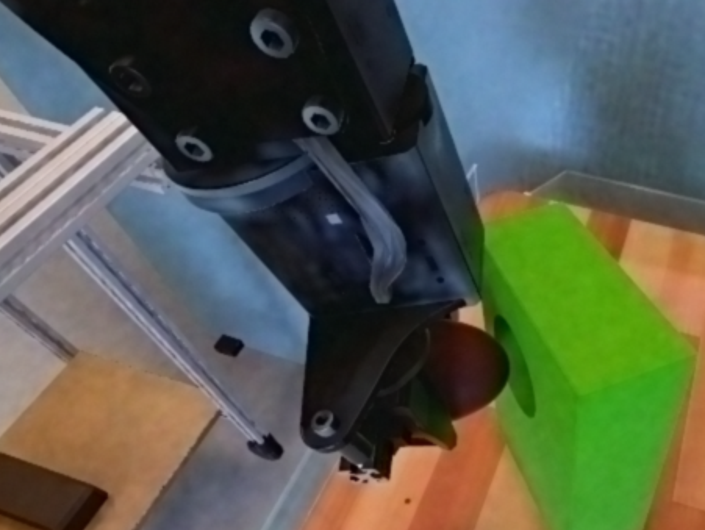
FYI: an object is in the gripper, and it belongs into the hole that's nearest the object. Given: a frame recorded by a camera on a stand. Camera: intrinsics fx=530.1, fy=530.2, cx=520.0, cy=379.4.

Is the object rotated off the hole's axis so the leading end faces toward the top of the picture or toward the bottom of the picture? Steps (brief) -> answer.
Leading end at (510, 365)
20 mm back along its center line: (454, 369)
If it were straight, that would be at (457, 382)
The difference has a component of 13.4 px toward the top of the picture
At about 2.81 px/mm, that's 13.4 / 2.81 = 4.8 mm
Its tail end leans asin(4.8 / 20) = 14° that way, so its leading end points toward the bottom of the picture
Final answer: down
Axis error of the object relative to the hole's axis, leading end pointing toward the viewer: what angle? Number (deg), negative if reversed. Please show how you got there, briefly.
If it were straight, the object would be seen about 78° from end-on
It's seen about 91° from end-on
Its tail end leans 91 - 78 = 13° away from the viewer, so its leading end points toward the viewer
Final answer: 13
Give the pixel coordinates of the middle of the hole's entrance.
(513, 366)
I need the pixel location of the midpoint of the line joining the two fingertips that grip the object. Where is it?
(434, 386)
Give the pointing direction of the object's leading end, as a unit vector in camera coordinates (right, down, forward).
[1.00, -0.09, 0.00]
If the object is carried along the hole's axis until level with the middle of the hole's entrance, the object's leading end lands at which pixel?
(517, 362)
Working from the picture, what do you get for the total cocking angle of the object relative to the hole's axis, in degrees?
19
